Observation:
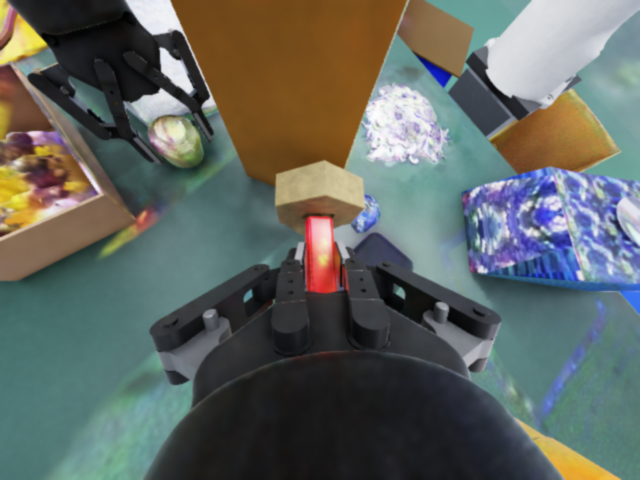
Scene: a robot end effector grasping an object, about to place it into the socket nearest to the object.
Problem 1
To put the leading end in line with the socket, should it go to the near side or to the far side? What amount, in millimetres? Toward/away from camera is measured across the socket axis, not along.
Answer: Unclear from this view: probably between 2.0 mm to the far side and 14.0 mm to the far side. A closer look or another angle would help.
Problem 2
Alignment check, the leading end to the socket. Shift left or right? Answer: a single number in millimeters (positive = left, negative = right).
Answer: 0.2
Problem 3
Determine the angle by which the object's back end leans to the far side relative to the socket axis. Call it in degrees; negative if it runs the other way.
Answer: -1
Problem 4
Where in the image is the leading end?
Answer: [318, 217]
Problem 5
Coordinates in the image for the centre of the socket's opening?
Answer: [318, 216]
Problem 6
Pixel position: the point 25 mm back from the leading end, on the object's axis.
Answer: [319, 244]
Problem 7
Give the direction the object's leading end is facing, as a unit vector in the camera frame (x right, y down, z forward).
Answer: [-0.04, -0.97, 0.25]
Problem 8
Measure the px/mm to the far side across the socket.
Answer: 0.4
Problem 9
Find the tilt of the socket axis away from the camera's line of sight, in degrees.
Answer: 70
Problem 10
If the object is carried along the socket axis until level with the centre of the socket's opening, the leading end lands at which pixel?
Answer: [318, 214]
